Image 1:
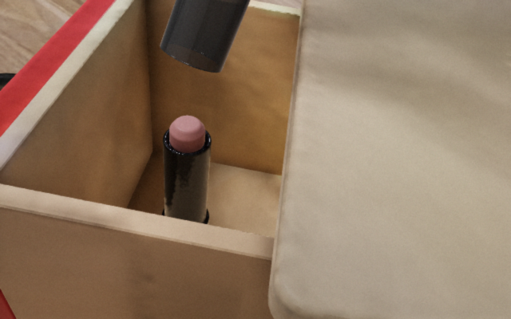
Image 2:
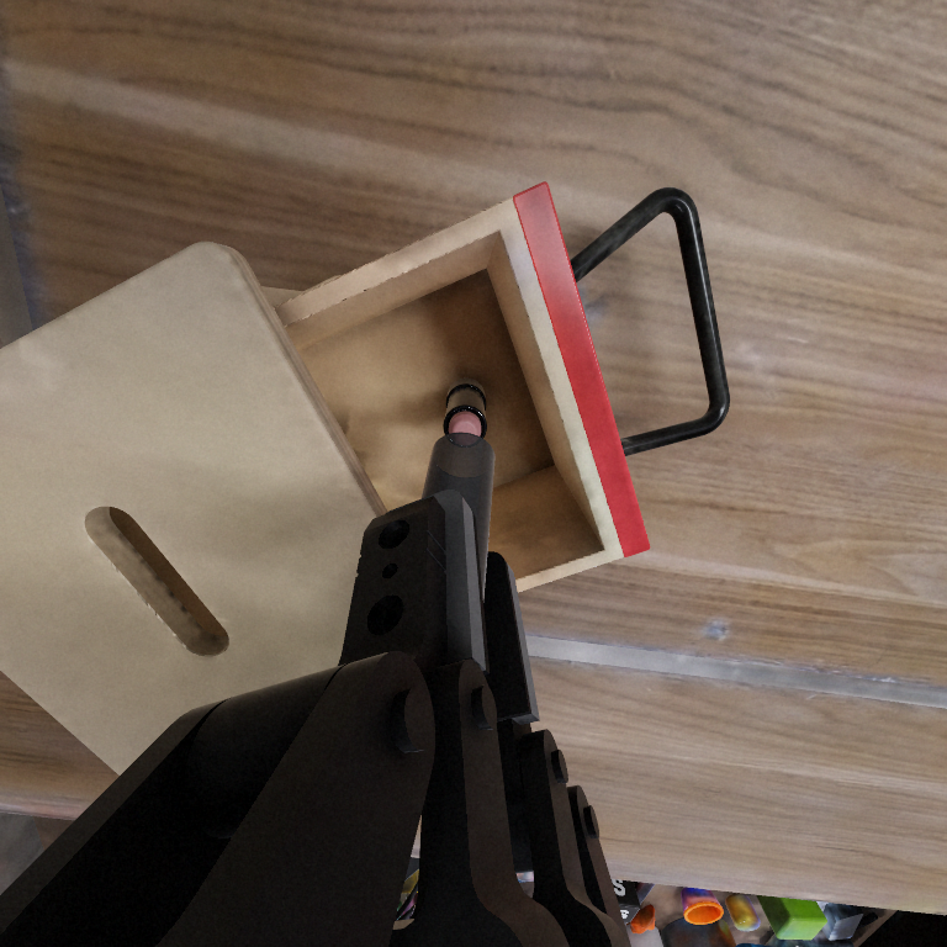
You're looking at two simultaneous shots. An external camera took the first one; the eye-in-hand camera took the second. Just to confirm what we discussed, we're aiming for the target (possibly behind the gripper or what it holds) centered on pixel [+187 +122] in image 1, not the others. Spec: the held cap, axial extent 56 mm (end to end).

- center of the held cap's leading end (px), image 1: (191, 57)
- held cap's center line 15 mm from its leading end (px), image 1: (210, 7)
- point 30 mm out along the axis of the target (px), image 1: (191, 39)
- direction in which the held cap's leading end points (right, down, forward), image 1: [-0.40, 0.83, 0.38]
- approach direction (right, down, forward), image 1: [-0.13, 0.71, 0.69]
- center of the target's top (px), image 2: (464, 432)
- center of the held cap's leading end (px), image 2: (463, 456)
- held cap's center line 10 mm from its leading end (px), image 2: (459, 481)
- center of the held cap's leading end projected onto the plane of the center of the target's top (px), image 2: (464, 433)
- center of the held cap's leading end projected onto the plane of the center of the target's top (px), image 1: (188, 121)
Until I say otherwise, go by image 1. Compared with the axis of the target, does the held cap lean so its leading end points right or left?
left
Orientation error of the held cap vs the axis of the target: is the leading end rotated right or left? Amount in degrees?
left, 17.9°
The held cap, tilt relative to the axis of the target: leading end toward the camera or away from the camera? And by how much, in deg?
toward, 17.6°
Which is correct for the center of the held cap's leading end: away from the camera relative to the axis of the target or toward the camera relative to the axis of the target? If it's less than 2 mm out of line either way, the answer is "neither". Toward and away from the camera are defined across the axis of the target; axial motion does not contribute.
neither
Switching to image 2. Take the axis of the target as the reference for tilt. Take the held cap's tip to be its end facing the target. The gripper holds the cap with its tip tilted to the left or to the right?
The tip is tilted to the right.
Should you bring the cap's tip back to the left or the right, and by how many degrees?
The left, 3.3°
